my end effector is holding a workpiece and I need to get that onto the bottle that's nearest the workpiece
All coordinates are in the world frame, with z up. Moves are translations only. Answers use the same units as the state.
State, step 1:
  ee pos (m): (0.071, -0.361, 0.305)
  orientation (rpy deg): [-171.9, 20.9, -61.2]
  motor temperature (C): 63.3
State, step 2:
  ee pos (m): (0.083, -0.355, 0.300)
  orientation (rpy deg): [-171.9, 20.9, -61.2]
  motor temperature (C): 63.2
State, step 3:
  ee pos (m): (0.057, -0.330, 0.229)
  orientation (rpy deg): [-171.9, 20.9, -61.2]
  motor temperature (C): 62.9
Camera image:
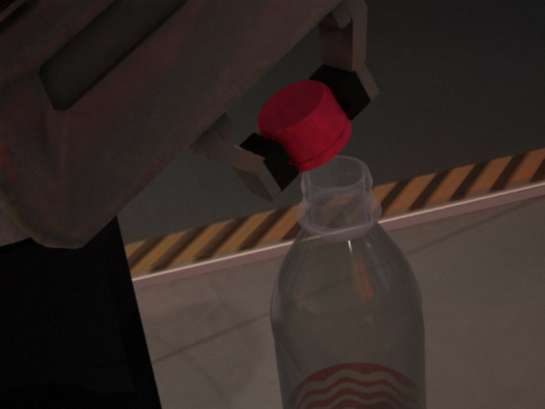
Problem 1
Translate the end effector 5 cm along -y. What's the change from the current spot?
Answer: (0.000, -0.050, 0.000)
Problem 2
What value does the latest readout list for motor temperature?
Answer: 62.9 C
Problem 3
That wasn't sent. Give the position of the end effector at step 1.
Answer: (0.071, -0.361, 0.305)
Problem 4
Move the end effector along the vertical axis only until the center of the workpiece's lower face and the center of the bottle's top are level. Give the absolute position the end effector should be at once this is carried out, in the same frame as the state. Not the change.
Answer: (0.057, -0.330, 0.218)
